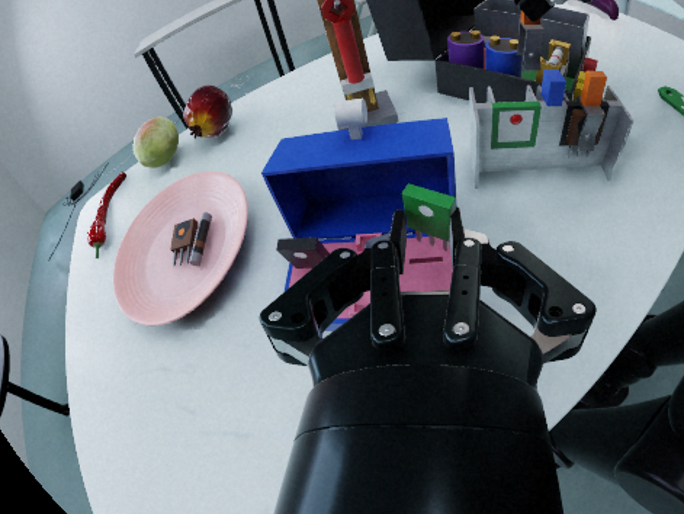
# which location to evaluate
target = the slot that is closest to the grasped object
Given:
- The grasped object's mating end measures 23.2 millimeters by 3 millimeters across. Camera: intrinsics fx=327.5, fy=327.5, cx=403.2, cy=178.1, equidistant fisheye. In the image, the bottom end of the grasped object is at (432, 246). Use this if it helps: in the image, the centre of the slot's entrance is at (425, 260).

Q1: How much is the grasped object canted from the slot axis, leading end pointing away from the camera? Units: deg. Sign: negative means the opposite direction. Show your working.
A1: If it were straight, the grasped object would be seen about 31° from end-on
It's seen about 32° from end-on
Its rear end leans 32 - 31 = 1° further from the camera, so its leading end points nearer to the camera
So: -1
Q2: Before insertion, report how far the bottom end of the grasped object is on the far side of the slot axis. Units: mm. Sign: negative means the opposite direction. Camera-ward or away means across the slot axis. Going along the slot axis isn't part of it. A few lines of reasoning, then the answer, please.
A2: Leading end at (432, 246), slot at (425, 260)
Gap along the axis ≈ 16.5 mm
Pushed straight in, it lands at (434, 257)
Its miss has a component of 1.5 px further from the camera
Scale that way ≈ 1.18 px/mm
Offset = 1.5 / 1.18 = 1.3 mm
So: 1.3
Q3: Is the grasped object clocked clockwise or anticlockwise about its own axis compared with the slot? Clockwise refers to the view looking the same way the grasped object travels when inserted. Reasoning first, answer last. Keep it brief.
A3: Across its leading end, its midline runs from (418, 241) to (446, 251)
Matched to the slot, that would run from (417, 247) to (448, 244)
So it's rolled about 27° clockwise
So: clockwise
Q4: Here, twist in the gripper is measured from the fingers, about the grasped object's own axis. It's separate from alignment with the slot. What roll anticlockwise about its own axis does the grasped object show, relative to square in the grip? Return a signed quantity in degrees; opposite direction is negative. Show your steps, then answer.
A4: Across its leading end, its midline runs from (418, 241) to (446, 251)
Square in the fingers, that would run from (417, 246) to (448, 245)
So it's rolled about 26° clockwise
So: -26
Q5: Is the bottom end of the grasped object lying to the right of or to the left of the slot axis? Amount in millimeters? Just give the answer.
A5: right, 6.3 mm
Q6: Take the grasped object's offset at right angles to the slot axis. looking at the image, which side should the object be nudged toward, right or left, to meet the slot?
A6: left
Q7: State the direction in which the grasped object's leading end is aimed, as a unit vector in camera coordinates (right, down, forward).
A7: [0.11, 0.69, 0.71]
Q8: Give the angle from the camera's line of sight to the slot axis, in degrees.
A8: 29°
